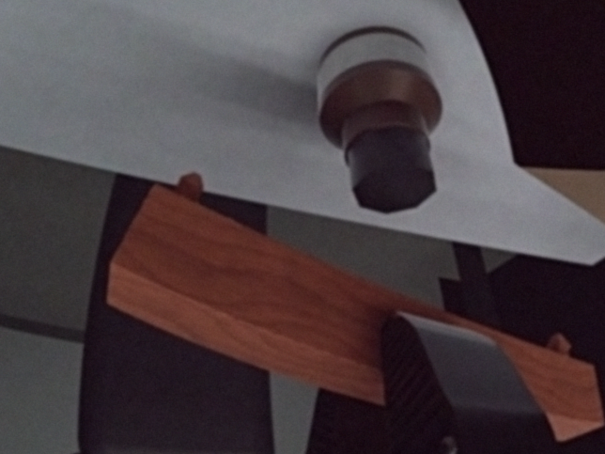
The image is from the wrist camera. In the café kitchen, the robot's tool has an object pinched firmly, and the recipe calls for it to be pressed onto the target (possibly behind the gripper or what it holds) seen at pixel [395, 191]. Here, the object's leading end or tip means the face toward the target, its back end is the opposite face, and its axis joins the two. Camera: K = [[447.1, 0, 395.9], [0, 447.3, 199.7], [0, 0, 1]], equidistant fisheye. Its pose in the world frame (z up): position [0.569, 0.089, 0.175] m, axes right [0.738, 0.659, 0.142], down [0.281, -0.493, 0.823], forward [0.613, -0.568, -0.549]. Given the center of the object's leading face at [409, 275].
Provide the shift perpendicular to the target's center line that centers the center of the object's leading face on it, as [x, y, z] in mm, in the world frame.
[2.7, -2.5, 0.0]
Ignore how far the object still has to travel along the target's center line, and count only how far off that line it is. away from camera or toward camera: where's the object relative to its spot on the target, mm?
toward camera, 3.6 mm
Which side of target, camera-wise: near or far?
Near.
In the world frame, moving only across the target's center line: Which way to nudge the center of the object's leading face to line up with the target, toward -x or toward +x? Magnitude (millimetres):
+x, 2.7 mm
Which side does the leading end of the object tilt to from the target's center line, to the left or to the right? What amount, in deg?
right, 9°
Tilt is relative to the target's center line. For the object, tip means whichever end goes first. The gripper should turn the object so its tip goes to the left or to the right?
So the tip goes to the left.
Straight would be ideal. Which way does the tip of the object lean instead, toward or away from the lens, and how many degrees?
Away from the lens, 14°
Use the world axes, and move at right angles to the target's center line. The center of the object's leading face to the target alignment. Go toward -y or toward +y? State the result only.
-y
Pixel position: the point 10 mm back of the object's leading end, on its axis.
[409, 301]
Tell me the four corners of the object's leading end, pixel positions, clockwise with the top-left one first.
[193, 169], [562, 333], [554, 338], [189, 180]
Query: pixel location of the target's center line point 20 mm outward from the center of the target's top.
[403, 238]
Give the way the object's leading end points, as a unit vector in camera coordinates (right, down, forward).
[0.04, -0.69, 0.73]
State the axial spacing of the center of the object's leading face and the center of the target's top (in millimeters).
35.5 mm
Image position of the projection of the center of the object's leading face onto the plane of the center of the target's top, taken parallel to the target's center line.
[394, 185]
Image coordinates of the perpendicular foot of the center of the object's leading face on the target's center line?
[410, 279]
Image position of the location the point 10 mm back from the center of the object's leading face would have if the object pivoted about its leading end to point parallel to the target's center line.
[414, 304]
